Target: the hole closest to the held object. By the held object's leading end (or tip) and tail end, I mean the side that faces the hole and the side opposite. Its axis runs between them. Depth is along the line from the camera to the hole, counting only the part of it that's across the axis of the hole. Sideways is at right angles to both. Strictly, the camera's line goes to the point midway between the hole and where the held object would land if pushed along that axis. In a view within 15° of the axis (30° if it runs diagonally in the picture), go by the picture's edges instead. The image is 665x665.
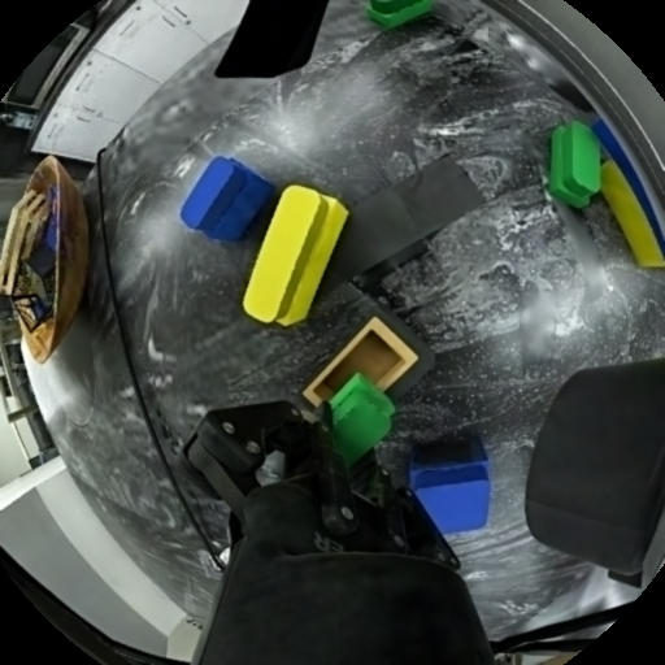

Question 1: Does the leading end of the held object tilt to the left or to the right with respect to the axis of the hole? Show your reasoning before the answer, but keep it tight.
Leading end at [343, 417]
30 mm back along its center line: [344, 439]
If it were straight, that would be at [332, 440]
The difference has a component of 11.0 px to the right
At about 1.66 px/mm, that's 11.0 / 1.66 = 6.6 mm
Its tail end leans asin(6.6 / 30) = 13° that way, so its leading end points to the left
=> left
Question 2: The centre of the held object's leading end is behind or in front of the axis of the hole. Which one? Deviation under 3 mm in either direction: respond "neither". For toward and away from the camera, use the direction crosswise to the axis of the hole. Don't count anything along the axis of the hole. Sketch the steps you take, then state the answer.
Leading end at [343, 417], hole at [357, 377]
Gap along the axis ≈ 9.0 mm
Pushed straight in, it lands at [346, 412]
Its miss has a component of 35.5 px away from the viewer
Scale that way ≈ 1.27 px/mm
Offset = 35.5 / 1.27 = 28.0 mm
=> behind
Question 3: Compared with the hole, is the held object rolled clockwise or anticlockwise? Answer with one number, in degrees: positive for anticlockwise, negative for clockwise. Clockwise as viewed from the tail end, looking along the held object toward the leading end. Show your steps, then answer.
Across its leading end, its midline runs from [314, 445] to [375, 386]
Matched to the hole, that would run from [314, 445] to [375, 385]
So it's rolled about 0°
=> 0
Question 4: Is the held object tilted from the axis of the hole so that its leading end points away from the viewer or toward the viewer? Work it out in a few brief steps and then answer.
Leading end at [343, 417]
30 mm back along its center line: [344, 439]
If it were straight, that would be at [332, 440]
The difference has a component of 5.4 px toward the viewer
At about 1.34 px/mm, that's 5.4 / 1.34 = 4.0 mm
Its tail end leans asin(4.0 / 30) = 8° that way, so its leading end points away from the viewer
=> away
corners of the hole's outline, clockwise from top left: [371, 328], [406, 361], [343, 420], [312, 390]
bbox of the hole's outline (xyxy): [312, 328, 406, 420]
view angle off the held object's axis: 26 degrees
